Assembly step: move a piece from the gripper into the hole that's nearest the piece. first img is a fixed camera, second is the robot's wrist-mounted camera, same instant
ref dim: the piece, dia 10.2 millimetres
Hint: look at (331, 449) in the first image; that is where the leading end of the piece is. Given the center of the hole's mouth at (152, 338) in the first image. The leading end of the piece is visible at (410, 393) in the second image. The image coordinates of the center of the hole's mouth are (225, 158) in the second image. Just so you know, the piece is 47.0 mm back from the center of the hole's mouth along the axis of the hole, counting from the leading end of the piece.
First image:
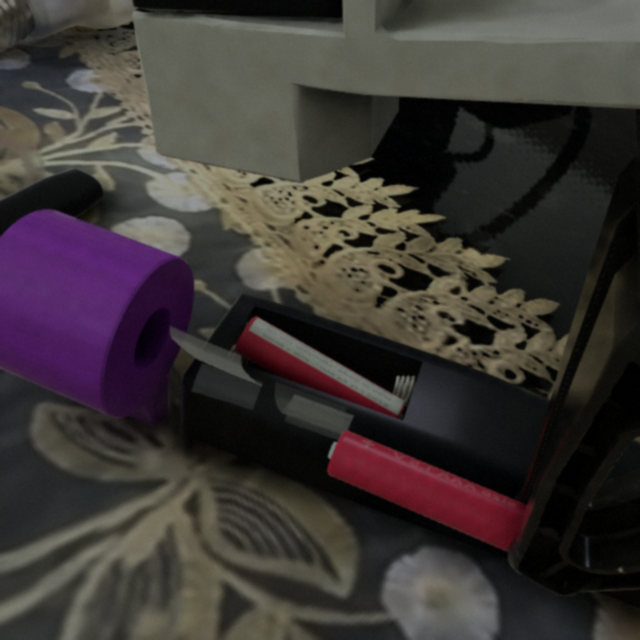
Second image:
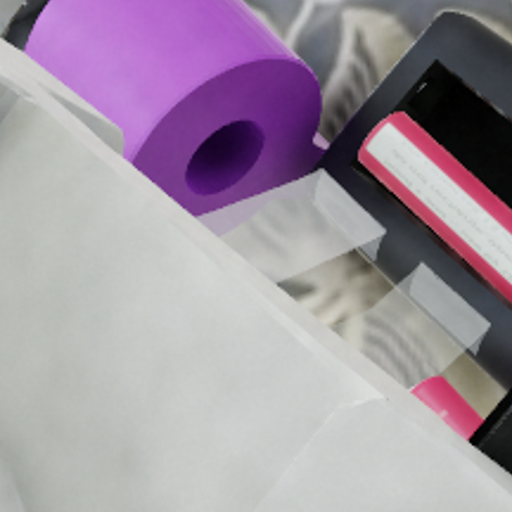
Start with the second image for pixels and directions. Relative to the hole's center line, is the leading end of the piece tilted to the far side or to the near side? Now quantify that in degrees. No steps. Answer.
0°

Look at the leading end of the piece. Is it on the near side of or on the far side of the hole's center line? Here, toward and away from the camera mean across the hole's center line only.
Far side

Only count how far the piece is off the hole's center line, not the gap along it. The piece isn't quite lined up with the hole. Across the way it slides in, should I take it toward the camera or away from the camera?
toward

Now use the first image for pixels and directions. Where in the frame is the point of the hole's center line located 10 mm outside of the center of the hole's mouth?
(191, 354)

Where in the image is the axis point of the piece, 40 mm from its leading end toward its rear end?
(509, 525)

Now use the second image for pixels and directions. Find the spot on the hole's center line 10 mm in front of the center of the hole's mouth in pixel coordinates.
(261, 198)

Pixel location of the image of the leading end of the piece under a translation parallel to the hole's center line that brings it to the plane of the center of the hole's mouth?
(227, 189)

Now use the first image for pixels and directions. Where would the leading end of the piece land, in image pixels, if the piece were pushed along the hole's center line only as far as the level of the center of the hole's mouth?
(141, 371)
